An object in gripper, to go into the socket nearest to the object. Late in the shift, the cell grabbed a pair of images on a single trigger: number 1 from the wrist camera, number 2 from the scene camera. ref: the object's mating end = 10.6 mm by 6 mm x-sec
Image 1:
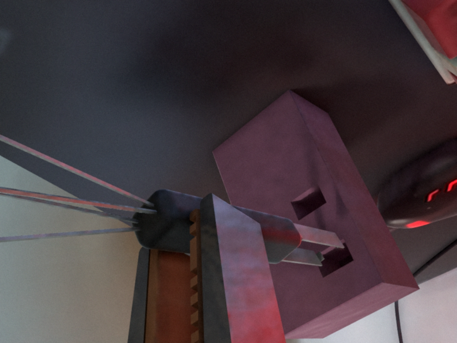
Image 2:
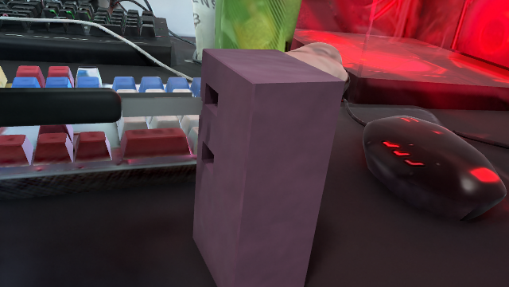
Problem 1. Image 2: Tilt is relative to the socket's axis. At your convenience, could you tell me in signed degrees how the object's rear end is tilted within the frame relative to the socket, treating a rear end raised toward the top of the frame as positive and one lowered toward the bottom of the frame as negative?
+2°

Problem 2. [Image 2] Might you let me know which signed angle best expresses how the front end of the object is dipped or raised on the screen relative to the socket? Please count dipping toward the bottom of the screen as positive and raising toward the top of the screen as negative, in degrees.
+2°

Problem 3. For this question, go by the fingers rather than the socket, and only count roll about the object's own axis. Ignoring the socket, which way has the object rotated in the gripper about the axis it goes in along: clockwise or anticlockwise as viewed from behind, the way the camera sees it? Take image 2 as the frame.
anticlockwise

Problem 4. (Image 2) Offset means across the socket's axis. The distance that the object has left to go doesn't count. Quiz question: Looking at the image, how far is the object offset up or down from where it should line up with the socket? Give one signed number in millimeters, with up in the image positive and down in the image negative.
-1.1 mm

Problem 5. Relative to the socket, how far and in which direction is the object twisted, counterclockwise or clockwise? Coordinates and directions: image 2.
It's twisted 8° counterclockwise.

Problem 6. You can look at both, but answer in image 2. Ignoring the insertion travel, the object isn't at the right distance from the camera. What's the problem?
It's too far from the camera.

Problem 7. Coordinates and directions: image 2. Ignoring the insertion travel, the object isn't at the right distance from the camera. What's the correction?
Bring it closer to the camera.
